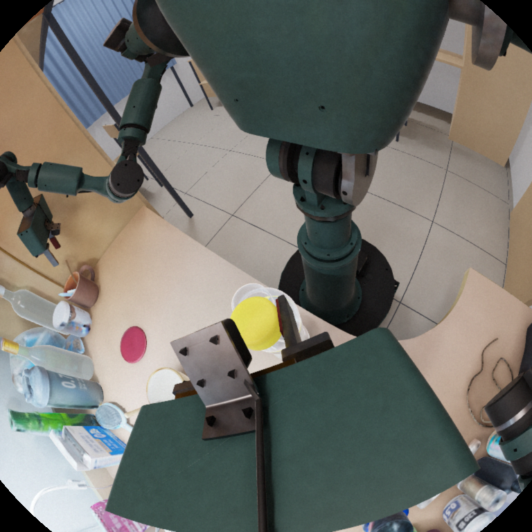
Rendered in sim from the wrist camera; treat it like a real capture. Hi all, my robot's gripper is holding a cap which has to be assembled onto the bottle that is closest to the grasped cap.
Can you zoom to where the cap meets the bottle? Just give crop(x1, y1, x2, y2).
crop(200, 260, 360, 420)
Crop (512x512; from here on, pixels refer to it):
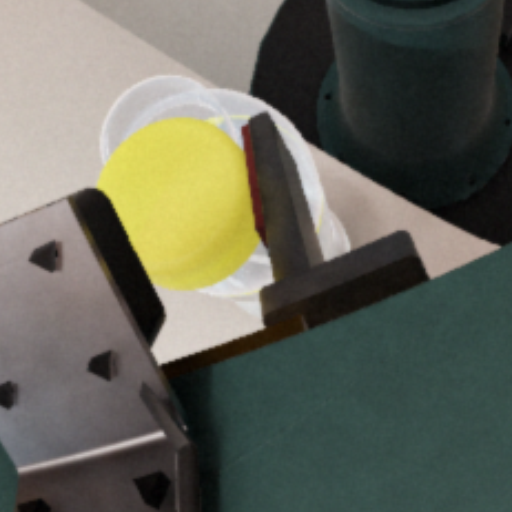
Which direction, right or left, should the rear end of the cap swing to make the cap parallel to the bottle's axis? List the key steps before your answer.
Leading end at (192, 213)
10 mm back along its center line: (176, 200)
If it were straight, that would be at (180, 204)
The difference has a component of 4.7 px left
At about 4.02 px/mm, that's 4.7 / 4.02 = 1.2 mm
Its rear end leans asin(1.2 / 10) = 7° that way, so its leading end points right
=> Right
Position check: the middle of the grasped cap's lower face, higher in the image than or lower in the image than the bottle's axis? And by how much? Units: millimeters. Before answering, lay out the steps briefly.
Leading end at (192, 213), bottle at (161, 135)
Gap along the axis ≈ 11.3 mm
Pushed straight on, it lands at (203, 222)
Its miss has a component of 89.8 px toward the bottom of the picture
Scale that way ≈ 3.53 px/mm
Offset = 89.8 / 3.53 = 25.4 mm
=> 25.4 mm lower
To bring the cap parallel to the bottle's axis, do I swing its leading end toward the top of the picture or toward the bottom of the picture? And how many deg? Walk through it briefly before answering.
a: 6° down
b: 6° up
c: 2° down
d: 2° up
Leading end at (192, 213)
10 mm back along its center line: (176, 200)
If it were straight, that would be at (180, 204)
The difference has a component of 4.5 px toward the top of the picture
At about 4.04 px/mm, that's 4.5 / 4.04 = 1.1 mm
Its rear end leans asin(1.1 / 10) = 6° that way, so its leading end points toward the bottom of the picture
=> b
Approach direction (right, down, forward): [0.25, 0.45, 0.86]
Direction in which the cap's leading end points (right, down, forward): [0.36, 0.53, 0.77]
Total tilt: 9°
